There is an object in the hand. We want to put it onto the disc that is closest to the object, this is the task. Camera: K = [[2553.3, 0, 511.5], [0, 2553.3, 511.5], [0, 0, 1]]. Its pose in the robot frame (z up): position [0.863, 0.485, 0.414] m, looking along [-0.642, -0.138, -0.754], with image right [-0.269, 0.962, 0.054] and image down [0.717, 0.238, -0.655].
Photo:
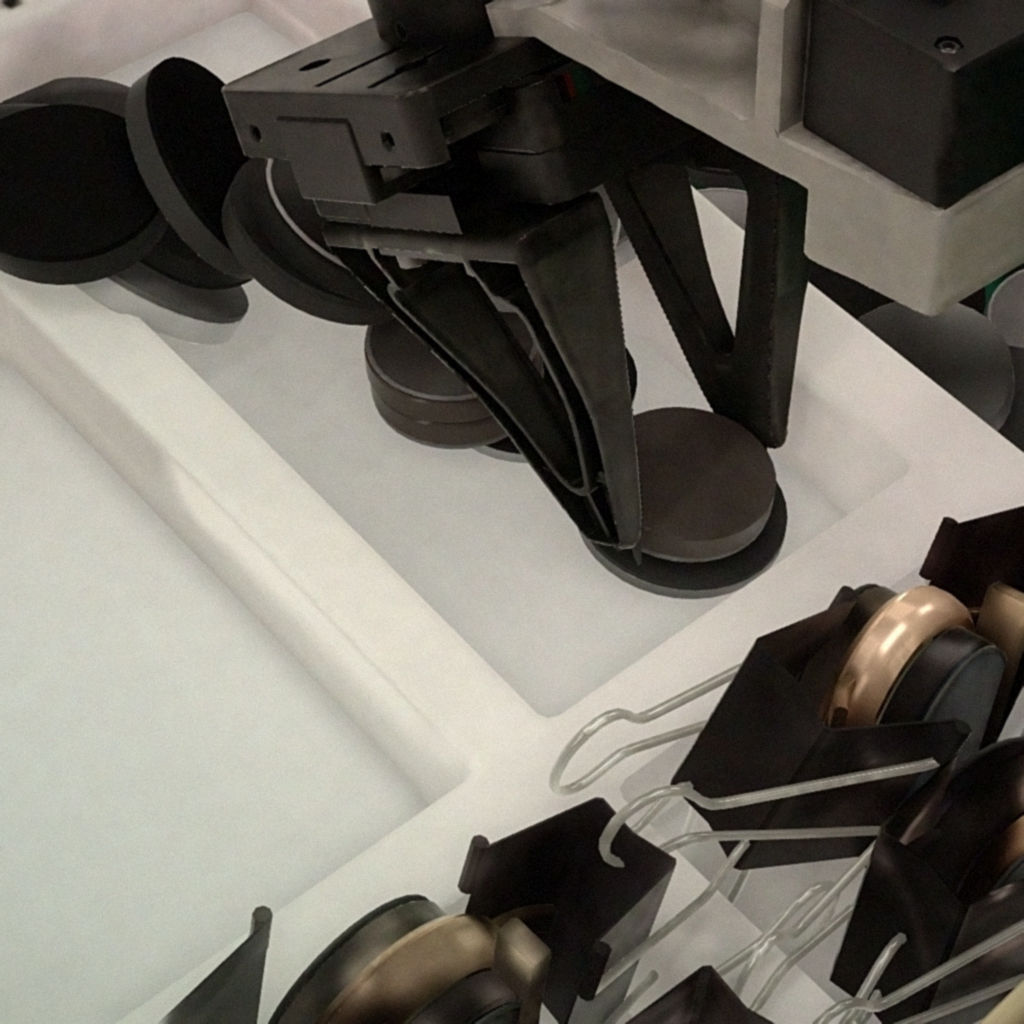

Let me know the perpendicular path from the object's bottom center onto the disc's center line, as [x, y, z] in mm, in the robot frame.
[0.0, 0.1, 0.0]
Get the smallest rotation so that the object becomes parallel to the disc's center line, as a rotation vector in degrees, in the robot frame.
[1, 1, 0]
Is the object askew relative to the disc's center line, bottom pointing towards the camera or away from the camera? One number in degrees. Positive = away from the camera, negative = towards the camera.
-1
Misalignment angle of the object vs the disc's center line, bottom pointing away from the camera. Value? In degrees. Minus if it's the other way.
-1
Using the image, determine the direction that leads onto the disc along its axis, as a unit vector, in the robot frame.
[0.00, 0.00, -1.00]
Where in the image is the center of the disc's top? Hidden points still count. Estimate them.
(681, 504)
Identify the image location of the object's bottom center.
(682, 495)
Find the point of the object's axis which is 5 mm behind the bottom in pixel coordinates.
(685, 478)
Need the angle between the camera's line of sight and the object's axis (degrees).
43°
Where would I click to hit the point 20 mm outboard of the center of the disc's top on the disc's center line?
(692, 434)
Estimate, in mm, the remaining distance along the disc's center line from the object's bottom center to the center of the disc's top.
2.6 mm
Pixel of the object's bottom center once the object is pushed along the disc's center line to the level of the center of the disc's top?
(680, 504)
